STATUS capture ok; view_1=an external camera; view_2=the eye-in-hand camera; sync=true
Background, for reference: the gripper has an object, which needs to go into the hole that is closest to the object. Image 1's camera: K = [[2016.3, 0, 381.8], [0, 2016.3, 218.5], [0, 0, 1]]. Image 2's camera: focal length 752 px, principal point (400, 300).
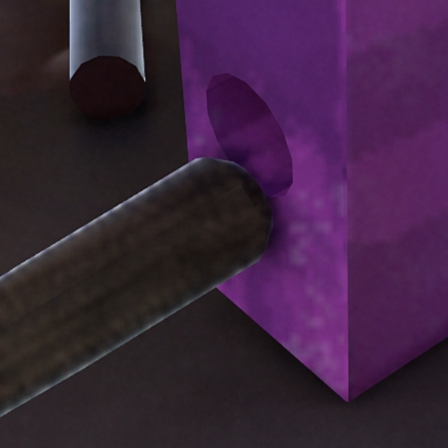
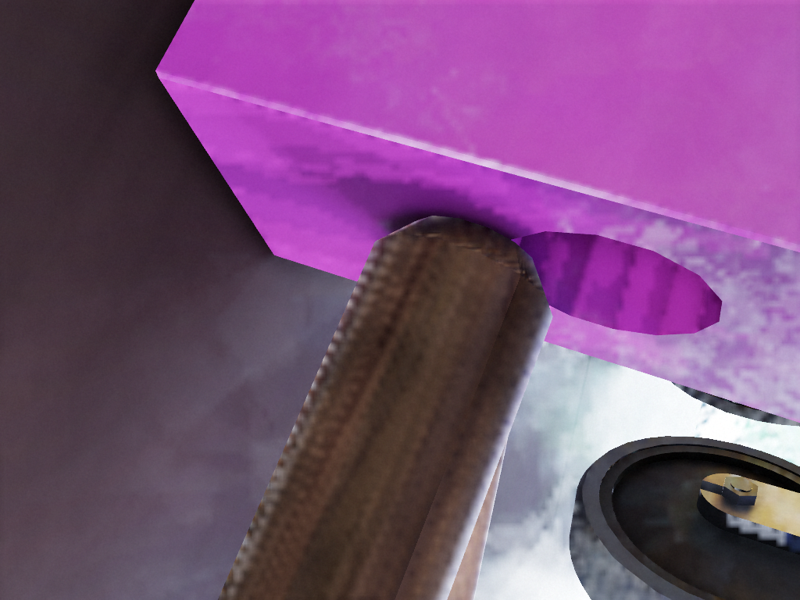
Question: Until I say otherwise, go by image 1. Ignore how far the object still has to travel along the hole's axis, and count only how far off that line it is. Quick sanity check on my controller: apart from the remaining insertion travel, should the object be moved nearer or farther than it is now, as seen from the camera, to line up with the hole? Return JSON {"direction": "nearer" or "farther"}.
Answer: {"direction": "nearer"}
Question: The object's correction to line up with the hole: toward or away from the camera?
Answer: Toward
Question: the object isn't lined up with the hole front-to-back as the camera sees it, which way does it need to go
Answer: forward, toward the camera
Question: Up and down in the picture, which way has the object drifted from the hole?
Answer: Down
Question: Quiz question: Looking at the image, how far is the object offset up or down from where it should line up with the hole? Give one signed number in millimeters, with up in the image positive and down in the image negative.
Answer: -13 mm
